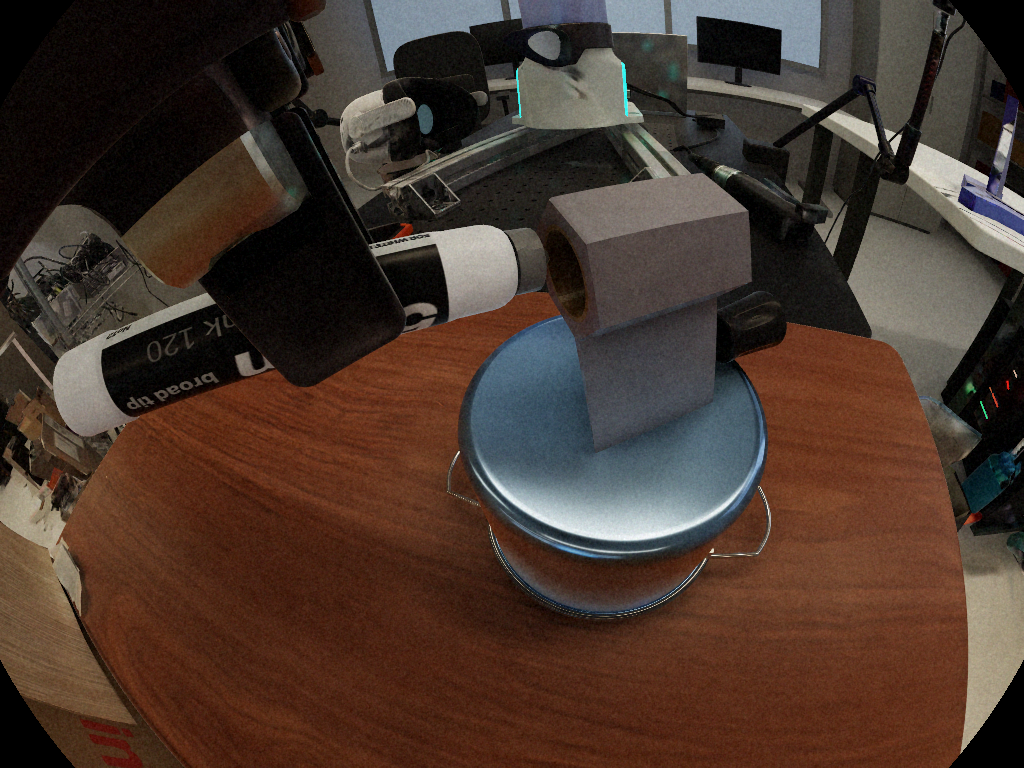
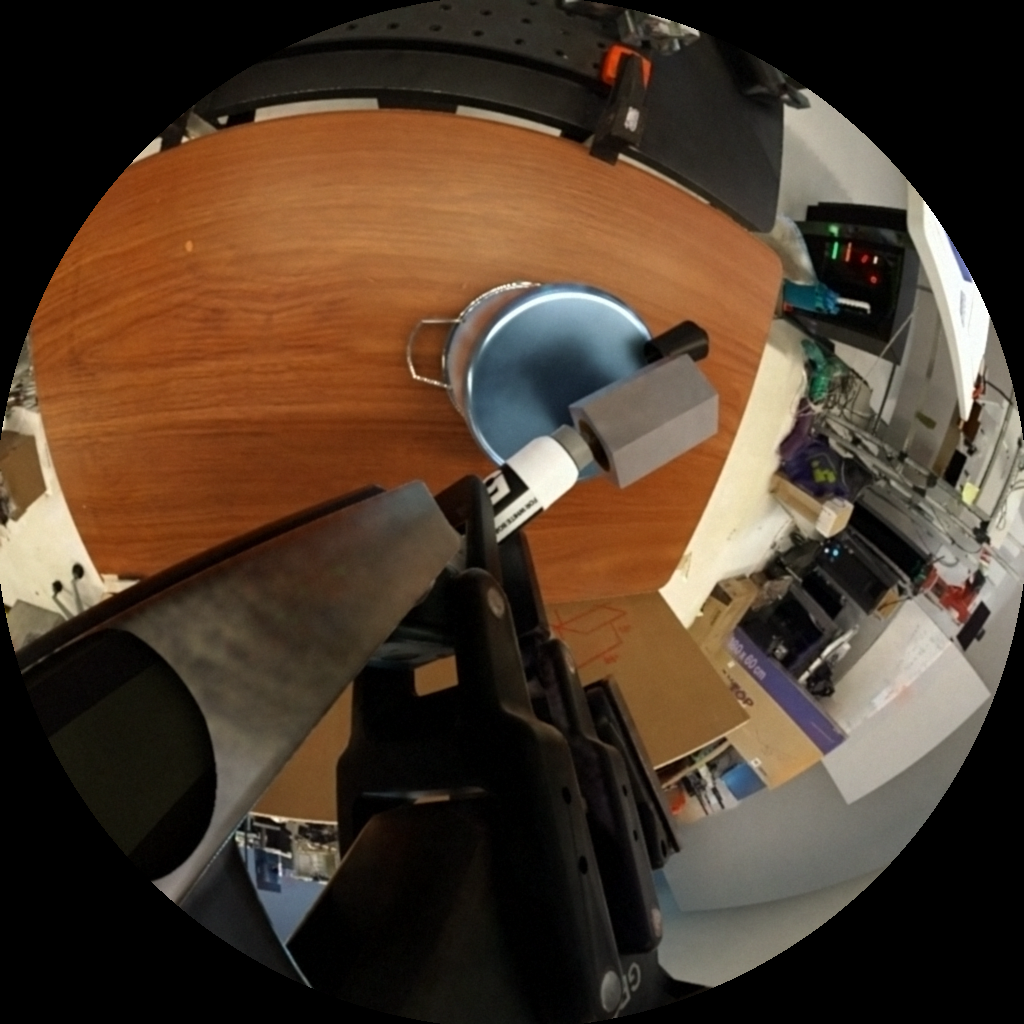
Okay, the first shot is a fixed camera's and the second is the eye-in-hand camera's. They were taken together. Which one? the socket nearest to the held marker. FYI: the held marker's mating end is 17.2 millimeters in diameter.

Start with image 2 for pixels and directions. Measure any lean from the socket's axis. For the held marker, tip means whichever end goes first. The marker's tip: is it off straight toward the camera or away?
Away, by 5°.
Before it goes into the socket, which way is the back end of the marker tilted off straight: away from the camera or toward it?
The back end is tilted 5° toward the camera.
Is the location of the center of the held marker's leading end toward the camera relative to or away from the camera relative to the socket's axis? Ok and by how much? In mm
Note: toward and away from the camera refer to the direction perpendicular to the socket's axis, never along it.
toward, 4.2 mm
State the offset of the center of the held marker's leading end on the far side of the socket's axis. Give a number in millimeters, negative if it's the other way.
-4.2
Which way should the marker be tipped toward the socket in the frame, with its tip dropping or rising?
dropping
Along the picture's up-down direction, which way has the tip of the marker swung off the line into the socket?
Upward
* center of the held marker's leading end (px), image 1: (548, 256)
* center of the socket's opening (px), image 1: (564, 273)
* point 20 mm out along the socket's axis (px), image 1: (465, 303)
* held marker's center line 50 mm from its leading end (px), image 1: (293, 314)
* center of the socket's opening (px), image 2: (594, 445)
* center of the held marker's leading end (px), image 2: (587, 434)
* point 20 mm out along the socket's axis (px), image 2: (535, 478)
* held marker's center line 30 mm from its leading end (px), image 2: (505, 501)
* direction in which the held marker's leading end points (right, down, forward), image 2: [0.77, -0.63, 0.02]
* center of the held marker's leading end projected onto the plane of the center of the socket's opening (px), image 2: (590, 433)
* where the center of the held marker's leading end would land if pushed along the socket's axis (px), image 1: (552, 255)
